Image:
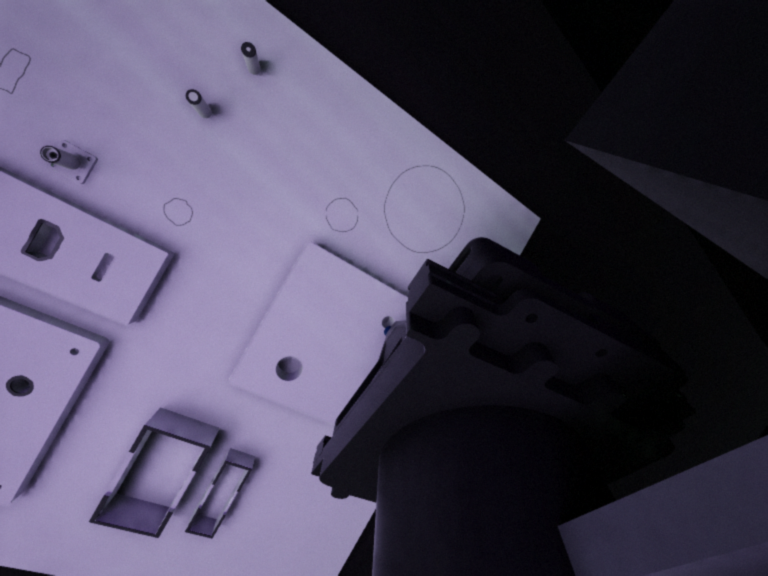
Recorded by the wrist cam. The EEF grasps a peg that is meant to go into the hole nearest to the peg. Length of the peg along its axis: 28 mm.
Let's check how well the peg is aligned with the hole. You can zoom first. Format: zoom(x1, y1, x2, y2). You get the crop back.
zoom(340, 300, 440, 400)
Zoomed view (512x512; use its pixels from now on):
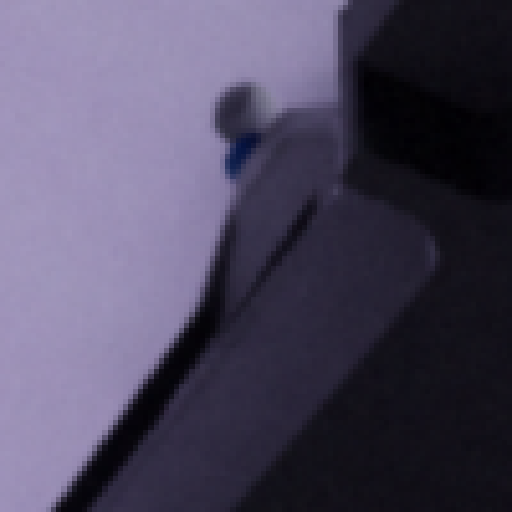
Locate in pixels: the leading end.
(251, 160)
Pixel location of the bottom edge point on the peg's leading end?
(251, 189)
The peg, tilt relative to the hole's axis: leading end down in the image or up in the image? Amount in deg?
Hard to tell from this view: somewhere between 46.0° up and 13.0° down. A closer look or another angle would help.
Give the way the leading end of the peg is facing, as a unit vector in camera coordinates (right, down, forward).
[-0.30, -0.07, 0.95]
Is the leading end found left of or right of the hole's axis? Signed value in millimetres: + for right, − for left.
0.0
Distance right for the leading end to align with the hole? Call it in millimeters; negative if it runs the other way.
0.0
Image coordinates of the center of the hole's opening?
(246, 115)
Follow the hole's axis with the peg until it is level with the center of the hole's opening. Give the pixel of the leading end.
(246, 155)
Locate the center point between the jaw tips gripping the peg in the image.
(316, 158)
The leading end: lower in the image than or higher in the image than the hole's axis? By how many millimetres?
lower, 5.8 mm
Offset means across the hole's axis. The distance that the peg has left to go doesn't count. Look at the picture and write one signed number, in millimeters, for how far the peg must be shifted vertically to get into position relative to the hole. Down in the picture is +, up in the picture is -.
-5.8 mm
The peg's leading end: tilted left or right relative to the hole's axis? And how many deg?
Can't tell exactly from this view: somewhere between 39.0° left and 20.0° right. I'd look again from closer, or from another side.
